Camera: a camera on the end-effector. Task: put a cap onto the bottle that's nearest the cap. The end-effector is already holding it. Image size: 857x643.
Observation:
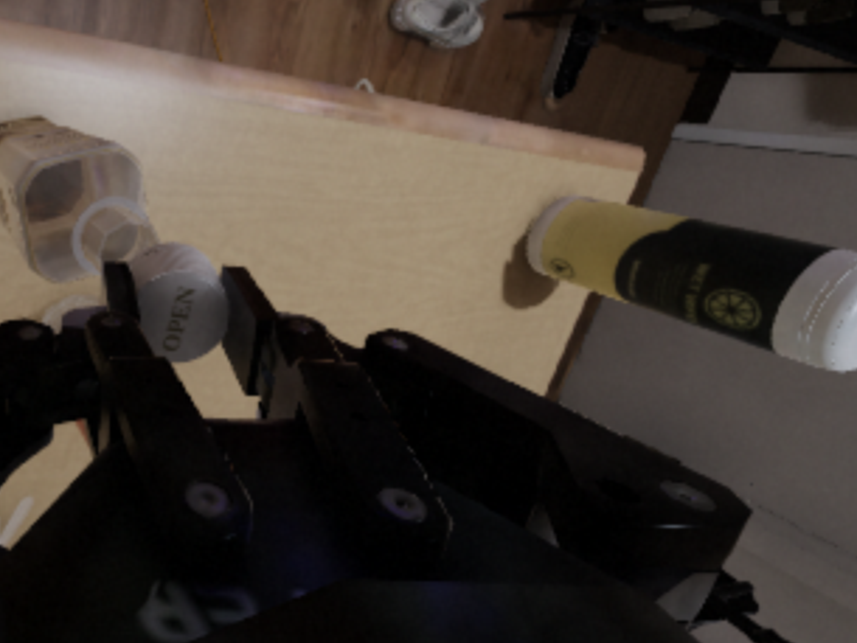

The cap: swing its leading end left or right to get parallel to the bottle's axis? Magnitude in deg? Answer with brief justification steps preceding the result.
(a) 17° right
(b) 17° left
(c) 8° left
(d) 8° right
Leading end at [168, 288]
20 mm back along its center line: [178, 317]
If it were straight, that would be at [198, 313]
The difference has a component of 18.6 px left
At about 3.22 px/mm, that's 18.6 / 3.22 = 5.8 mm
Its rear end leans asin(5.8 / 20) = 17° that way, so its leading end points right
Answer: b
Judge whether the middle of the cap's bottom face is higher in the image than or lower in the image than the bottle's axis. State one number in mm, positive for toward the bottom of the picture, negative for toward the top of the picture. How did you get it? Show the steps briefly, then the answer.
Leading end at [168, 288], bottle at [130, 252]
Gap along the axis ≈ 29.4 mm
Pushed straight on, it lands at [133, 259]
Its miss has a component of 6.9 px toward the bottom of the picture
Scale that way ≈ 2.61 px/mm
Offset = 6.9 / 2.61 = 2.6 mm
Answer: 2.6
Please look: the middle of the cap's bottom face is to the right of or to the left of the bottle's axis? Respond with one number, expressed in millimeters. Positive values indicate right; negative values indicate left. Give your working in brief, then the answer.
Leading end at [168, 288], bottle at [130, 252]
Gap along the axis ≈ 29.4 mm
Pushed straight on, it lands at [133, 259]
Its miss has a component of 3.4 px right
Scale that way ≈ 2.59 px/mm
Offset = 3.4 / 2.59 = 1.3 mm
Answer: 1.3
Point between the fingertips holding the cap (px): [170, 294]
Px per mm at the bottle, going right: 2.6
